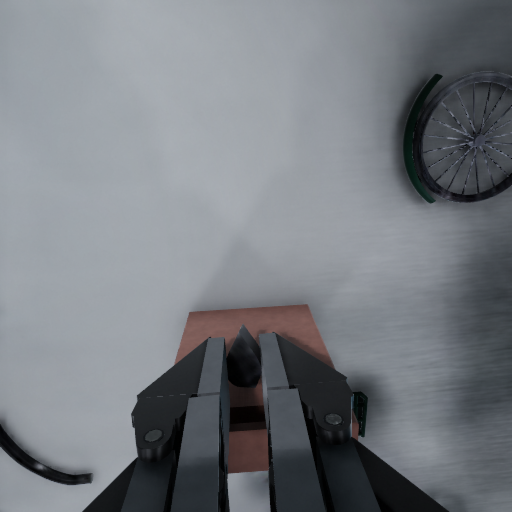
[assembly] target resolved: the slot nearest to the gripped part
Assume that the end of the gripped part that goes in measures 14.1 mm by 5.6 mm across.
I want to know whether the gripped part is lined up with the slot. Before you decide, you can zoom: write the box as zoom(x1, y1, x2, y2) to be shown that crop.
zoom(180, 280, 350, 450)
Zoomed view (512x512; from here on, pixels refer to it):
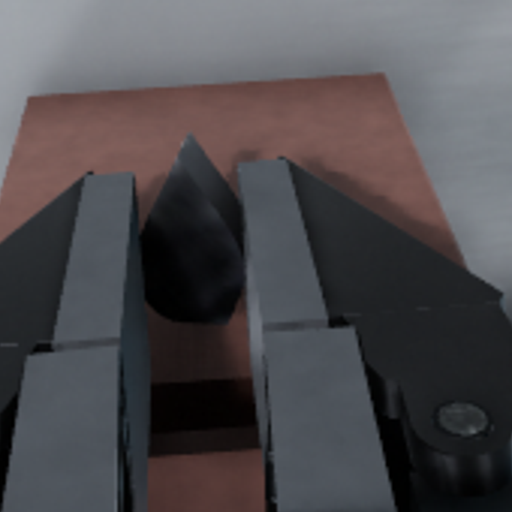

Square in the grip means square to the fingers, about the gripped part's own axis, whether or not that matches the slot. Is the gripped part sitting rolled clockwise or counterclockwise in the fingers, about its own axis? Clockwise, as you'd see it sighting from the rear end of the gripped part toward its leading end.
Clockwise

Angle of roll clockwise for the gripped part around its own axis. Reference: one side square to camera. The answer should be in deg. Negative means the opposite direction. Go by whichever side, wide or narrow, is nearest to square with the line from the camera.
17

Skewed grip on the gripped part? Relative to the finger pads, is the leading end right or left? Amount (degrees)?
Left, 1 degree

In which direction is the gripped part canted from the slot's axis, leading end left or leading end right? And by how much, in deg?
Left, 1 degree

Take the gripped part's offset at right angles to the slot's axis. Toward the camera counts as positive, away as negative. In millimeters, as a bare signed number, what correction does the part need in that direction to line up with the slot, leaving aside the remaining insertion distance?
9

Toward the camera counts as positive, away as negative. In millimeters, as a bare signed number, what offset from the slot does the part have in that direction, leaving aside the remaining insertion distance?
-9

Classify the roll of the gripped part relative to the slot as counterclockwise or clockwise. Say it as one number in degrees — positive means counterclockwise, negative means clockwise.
-16

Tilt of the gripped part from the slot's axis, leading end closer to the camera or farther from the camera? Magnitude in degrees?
Farther, 5 degrees

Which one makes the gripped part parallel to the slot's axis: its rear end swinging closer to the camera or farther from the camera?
Farther
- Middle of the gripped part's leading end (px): [196, 309]
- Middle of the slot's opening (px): [201, 404]
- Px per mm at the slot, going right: 8.2
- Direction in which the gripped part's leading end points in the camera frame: [0.02, 0.92, 0.39]
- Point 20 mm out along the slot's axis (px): [191, 263]
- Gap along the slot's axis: 7 mm
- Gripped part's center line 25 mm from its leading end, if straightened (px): [184, 135]
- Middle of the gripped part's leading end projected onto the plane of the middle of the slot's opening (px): [199, 352]
